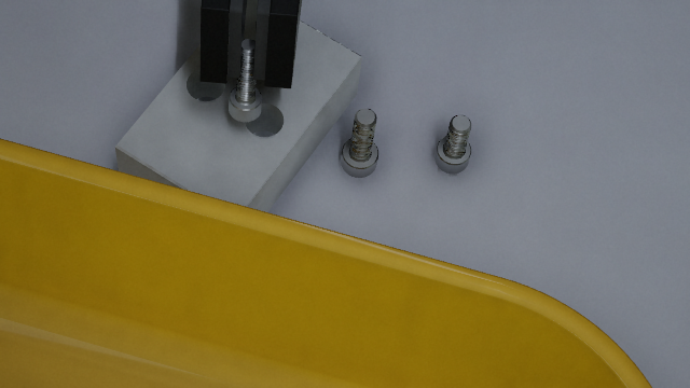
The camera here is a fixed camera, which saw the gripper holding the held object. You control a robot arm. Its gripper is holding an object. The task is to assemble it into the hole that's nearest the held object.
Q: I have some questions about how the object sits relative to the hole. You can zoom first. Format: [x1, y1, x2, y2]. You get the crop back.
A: [170, 10, 320, 160]
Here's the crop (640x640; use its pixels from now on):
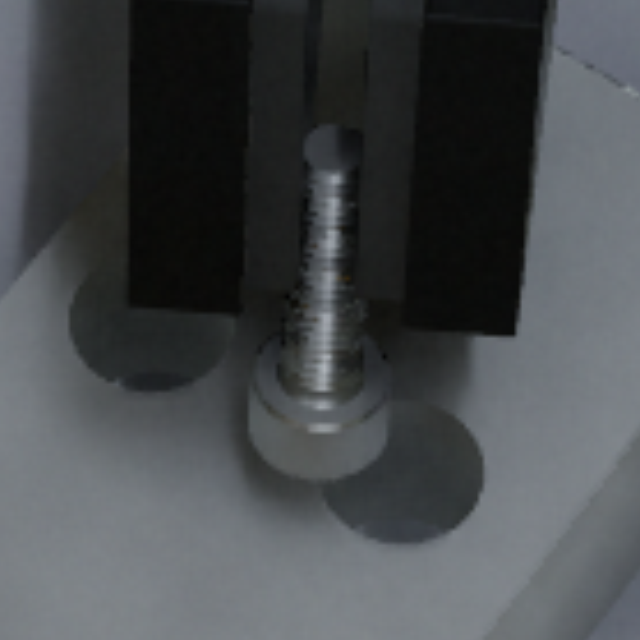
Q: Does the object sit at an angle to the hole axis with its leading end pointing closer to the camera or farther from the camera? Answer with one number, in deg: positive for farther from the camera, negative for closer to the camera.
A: -9
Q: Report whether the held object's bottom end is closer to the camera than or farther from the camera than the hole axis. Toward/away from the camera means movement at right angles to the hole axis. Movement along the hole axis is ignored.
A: closer
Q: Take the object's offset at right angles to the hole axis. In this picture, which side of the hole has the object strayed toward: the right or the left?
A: It has strayed toward the left.
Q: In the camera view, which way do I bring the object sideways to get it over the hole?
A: To the right
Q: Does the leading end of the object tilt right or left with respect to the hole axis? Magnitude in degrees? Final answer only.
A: 1° left
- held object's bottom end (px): [318, 430]
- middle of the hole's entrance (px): [401, 471]
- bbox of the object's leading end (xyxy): [248, 375, 387, 485]
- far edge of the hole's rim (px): [403, 399]
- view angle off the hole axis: 29°
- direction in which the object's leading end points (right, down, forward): [-0.09, 0.58, 0.81]
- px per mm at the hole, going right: 16.3
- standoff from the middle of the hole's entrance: 6.7 mm
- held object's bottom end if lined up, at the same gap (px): [403, 417]
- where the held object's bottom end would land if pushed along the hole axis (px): [317, 484]
